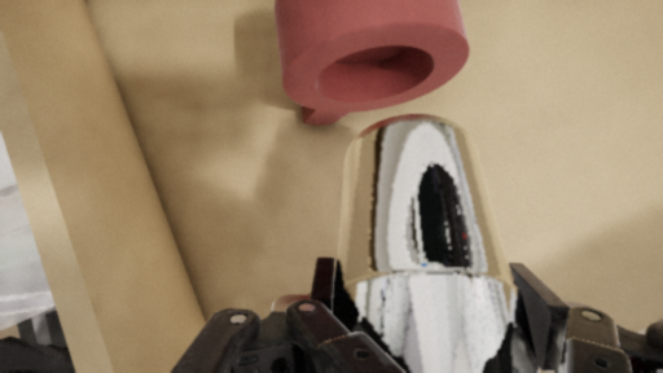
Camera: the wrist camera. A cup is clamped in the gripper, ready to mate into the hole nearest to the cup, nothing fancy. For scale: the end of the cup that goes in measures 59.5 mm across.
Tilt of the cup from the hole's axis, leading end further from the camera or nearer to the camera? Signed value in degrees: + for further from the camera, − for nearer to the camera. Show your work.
If it were straight, the cup would be seen about 76° from end-on
It's seen about 54° from end-on
Its back end leans 76 - 54 = 22° nearer to the camera, so its leading end points further from the camera
Final answer: 22
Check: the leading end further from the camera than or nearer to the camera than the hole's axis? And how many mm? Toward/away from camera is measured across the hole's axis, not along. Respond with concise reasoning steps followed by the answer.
Leading end at (408, 151), hole at (374, 77)
Gap along the axis ≈ 44.1 mm
Pushed straight in, it lands at (392, 62)
Its miss has a component of 11.1 px nearer to the camera
Scale that way ≈ 0.9 px/mm
Offset = 11.1 / 0.9 = 12.3 mm
Final answer: Nearer, 12.3 mm
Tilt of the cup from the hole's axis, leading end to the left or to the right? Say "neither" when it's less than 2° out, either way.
Right
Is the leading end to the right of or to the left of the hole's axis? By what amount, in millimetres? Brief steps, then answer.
Leading end at (408, 151), hole at (374, 77)
Gap along the axis ≈ 44.1 mm
Pushed straight in, it lands at (392, 62)
Its miss has a component of 20.8 px to the right
Scale that way ≈ 2.06 px/mm
Offset = 20.8 / 2.06 = 10.1 mm
Final answer: Right, 10.1 mm
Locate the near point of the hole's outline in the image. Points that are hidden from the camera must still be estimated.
(367, 48)
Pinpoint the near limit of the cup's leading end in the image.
(405, 111)
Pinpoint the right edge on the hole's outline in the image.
(434, 65)
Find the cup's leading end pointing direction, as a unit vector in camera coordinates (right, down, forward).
[0.03, -0.85, 0.52]
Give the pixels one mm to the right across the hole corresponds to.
2.0
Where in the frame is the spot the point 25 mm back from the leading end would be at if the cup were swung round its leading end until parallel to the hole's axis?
(417, 205)
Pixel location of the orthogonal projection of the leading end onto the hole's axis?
(387, 161)
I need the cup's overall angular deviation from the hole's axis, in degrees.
23°
